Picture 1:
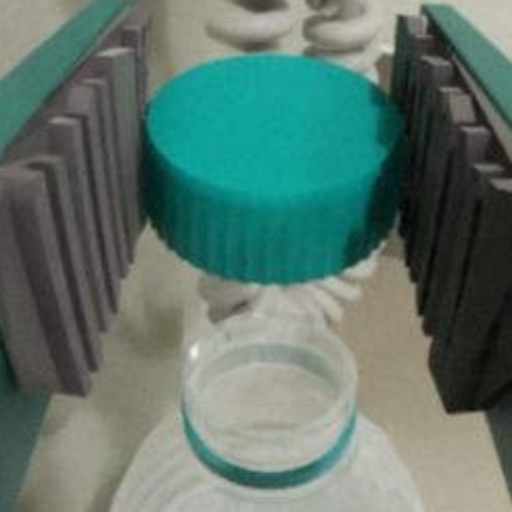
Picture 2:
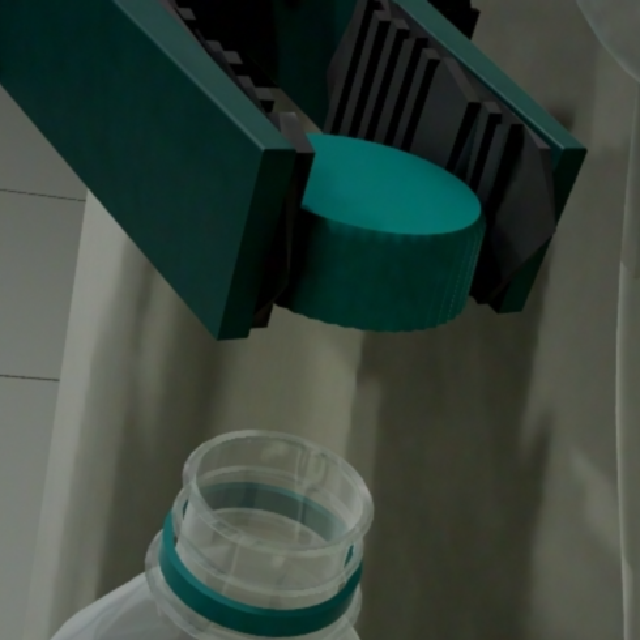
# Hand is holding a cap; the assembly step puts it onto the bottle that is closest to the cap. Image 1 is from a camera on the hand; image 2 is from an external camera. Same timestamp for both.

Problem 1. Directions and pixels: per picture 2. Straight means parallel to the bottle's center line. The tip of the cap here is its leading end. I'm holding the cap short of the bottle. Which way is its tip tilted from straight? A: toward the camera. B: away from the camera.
A

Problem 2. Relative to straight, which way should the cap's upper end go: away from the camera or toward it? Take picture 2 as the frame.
Its upper end should go toward the camera.

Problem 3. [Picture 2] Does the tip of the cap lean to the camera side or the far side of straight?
It leans to the camera side, by 3°.

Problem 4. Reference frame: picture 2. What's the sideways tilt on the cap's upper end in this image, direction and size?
Left, 3°

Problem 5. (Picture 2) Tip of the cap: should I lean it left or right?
Left.
